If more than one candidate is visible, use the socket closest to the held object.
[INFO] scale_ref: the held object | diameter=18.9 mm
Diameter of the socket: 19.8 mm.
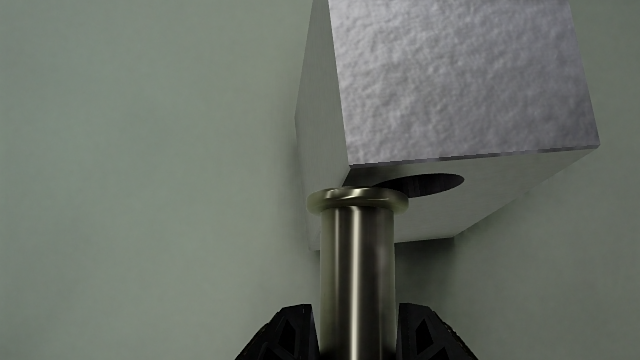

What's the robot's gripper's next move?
Tilt the held object's back end 7 degrees to the right, pivoting on its leading end. Move the held object 10.9 mm to the right and 8.4 mm further from the camera. Then guide it straight in.
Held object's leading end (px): (357, 197)
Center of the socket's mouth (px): (413, 187)
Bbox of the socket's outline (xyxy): [363, 173, 464, 199]
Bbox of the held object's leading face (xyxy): [305, 185, 408, 207]
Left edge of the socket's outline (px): (363, 194)
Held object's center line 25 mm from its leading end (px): (357, 336)
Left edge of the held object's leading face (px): (306, 198)
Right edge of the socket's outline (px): (464, 180)
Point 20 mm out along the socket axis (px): (428, 289)
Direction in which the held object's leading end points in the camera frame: [0.01, -0.97, 0.25]
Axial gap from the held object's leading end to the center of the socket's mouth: 2.3 mm
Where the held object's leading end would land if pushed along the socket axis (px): (355, 185)
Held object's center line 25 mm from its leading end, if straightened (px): (374, 335)
